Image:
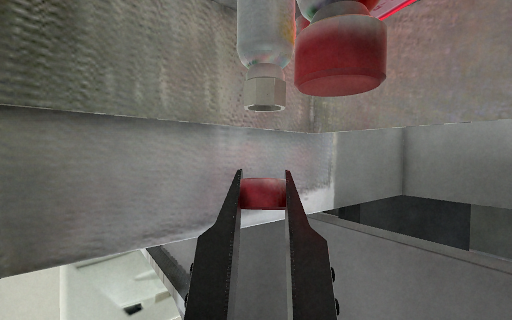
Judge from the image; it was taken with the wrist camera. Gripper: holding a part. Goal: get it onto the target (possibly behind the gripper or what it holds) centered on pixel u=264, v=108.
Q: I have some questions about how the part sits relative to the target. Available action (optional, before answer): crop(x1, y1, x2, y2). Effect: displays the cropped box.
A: crop(200, 80, 360, 240)
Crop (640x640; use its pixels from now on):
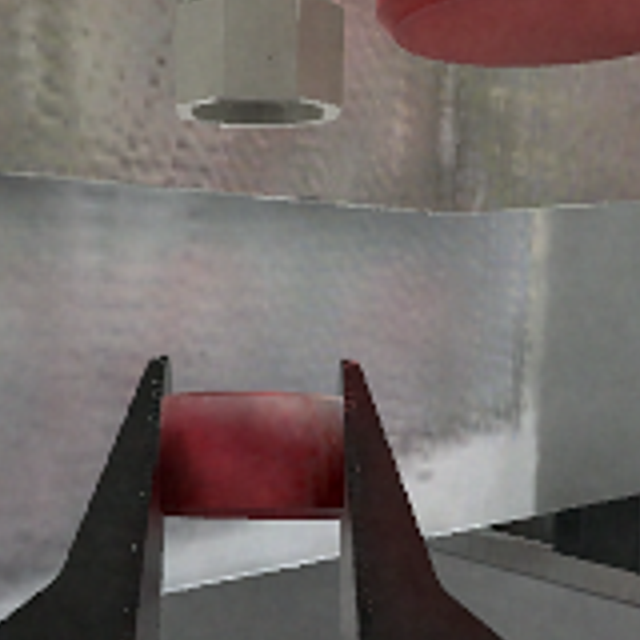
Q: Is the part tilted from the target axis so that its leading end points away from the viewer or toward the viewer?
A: Away
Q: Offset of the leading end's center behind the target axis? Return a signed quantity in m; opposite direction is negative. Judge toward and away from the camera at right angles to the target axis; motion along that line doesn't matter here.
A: 0.0099
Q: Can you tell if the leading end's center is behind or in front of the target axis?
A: Behind
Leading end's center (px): [253, 400]
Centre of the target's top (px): [257, 113]
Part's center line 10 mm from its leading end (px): [252, 489]
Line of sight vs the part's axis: 85 deg
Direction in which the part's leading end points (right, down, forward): [0.01, -0.98, 0.18]
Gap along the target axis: 0.0308 m
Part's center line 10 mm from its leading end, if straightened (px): [252, 487]
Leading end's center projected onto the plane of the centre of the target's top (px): [257, 129]
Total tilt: 12 deg
